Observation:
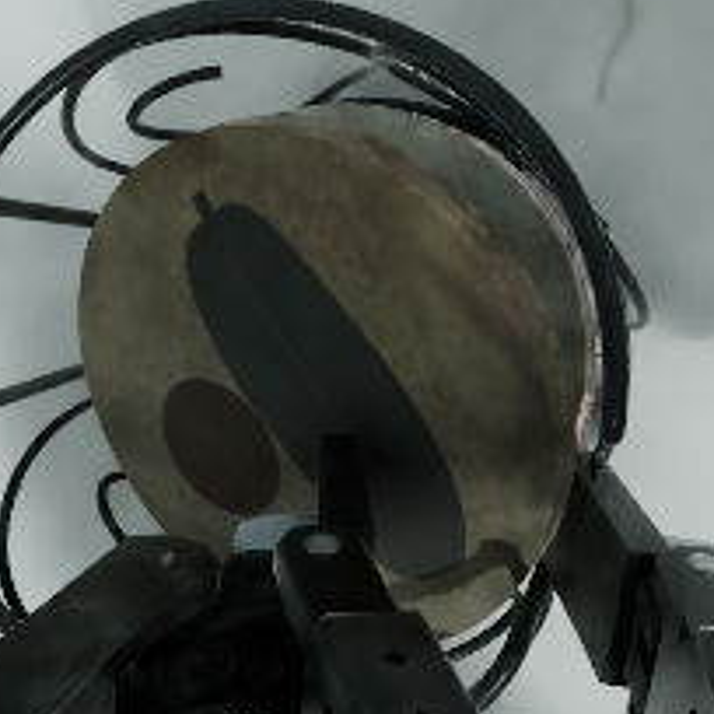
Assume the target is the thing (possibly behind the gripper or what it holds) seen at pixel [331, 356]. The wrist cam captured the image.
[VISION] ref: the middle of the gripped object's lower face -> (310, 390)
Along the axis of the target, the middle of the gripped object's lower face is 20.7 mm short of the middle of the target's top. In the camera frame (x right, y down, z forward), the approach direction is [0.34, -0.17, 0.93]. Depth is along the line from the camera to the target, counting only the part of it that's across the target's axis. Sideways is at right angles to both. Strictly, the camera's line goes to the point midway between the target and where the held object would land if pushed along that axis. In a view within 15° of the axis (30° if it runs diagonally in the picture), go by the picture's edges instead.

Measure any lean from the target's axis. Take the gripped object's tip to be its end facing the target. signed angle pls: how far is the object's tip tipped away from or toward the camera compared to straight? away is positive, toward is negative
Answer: -21°
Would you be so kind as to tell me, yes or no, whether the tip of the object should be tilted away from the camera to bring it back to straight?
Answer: Yes
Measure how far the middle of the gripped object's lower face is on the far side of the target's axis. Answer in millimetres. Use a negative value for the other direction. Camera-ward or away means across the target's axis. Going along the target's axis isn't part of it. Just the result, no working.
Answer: -1
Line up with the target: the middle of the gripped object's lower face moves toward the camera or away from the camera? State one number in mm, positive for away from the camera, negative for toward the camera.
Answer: 1
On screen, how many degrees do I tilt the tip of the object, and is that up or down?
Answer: 6°, down
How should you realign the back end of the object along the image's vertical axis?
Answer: Tilt it up
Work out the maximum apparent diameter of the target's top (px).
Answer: 491 px
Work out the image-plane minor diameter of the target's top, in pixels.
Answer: 465 px
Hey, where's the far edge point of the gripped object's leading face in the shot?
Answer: (152, 455)
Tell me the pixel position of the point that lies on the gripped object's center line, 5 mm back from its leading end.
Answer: (295, 401)
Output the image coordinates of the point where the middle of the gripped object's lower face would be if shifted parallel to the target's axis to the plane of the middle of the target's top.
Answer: (342, 373)
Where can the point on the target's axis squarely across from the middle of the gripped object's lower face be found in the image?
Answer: (298, 371)
